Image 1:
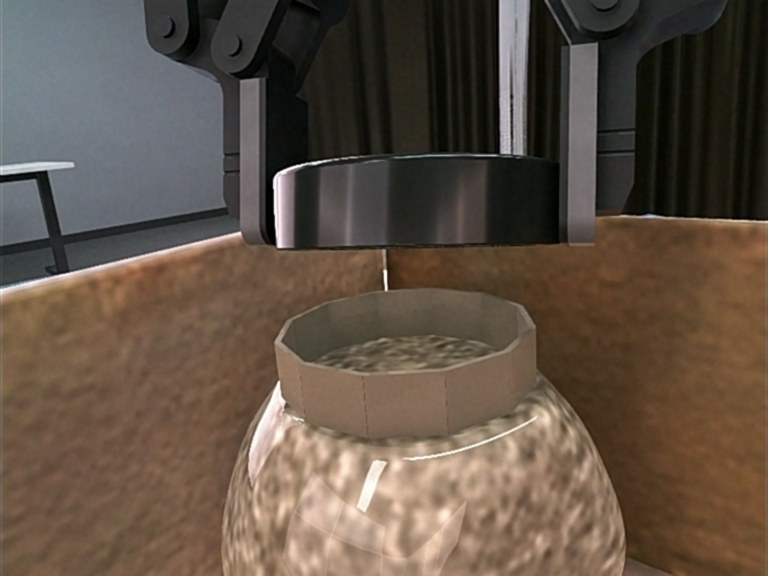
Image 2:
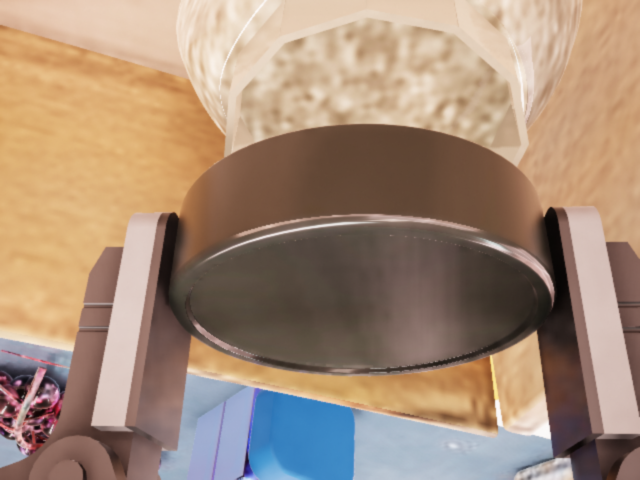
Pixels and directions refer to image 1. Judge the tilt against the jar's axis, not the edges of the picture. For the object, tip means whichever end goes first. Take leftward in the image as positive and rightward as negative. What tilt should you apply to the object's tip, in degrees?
-3°
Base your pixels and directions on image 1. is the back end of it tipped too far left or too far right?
right
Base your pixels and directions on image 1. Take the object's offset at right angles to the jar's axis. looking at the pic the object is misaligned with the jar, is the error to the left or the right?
to the right
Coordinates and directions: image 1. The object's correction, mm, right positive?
-5 mm
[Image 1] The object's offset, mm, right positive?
5 mm
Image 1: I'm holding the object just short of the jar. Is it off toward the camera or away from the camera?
It's off away from the camera.
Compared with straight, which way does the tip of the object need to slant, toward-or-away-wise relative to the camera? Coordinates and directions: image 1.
Away from the camera
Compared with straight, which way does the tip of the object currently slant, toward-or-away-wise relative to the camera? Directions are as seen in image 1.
Toward the camera
